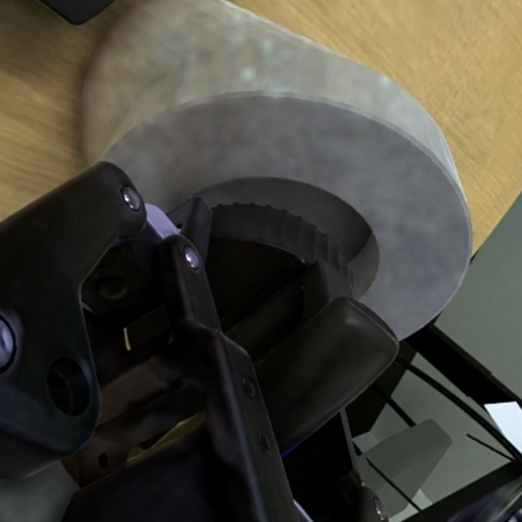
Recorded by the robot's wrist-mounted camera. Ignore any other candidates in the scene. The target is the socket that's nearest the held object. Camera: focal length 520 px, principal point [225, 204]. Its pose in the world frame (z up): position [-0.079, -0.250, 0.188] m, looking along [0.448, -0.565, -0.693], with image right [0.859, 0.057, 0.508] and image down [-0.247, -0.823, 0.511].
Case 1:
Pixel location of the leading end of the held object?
[247, 298]
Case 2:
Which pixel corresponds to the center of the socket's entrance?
[267, 261]
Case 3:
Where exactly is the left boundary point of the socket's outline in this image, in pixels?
[161, 248]
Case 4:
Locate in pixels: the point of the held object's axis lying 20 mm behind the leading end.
[239, 339]
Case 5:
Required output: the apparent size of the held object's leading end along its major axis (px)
215 px
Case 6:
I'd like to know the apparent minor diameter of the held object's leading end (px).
177 px
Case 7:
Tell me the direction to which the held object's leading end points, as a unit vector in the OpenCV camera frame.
[0.16, -0.42, 0.89]
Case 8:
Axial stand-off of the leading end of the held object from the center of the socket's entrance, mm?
9.7 mm
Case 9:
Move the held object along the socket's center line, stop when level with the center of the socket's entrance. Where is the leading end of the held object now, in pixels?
[250, 275]
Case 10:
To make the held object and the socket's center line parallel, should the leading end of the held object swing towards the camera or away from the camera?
Towards
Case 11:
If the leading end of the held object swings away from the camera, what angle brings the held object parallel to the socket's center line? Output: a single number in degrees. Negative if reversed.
-16
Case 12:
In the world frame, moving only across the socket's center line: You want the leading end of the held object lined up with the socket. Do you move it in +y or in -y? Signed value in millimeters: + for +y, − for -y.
+8.0
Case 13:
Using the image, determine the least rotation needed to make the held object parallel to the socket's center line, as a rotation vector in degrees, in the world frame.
[13, 2, 10]
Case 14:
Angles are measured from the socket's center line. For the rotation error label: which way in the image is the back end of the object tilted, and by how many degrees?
Left, 2°
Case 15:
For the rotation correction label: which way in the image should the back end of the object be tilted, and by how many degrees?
Right, 2°
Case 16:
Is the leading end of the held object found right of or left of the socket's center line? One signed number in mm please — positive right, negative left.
-5.0
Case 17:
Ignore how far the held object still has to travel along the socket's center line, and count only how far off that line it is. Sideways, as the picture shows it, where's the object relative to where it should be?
Too far left
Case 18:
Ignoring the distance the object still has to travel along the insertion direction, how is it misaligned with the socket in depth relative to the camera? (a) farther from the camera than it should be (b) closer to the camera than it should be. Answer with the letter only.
a
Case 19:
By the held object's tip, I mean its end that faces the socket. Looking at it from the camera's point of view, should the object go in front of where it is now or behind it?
front
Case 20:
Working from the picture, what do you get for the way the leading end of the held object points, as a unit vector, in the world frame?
[0.64, -0.15, -0.76]
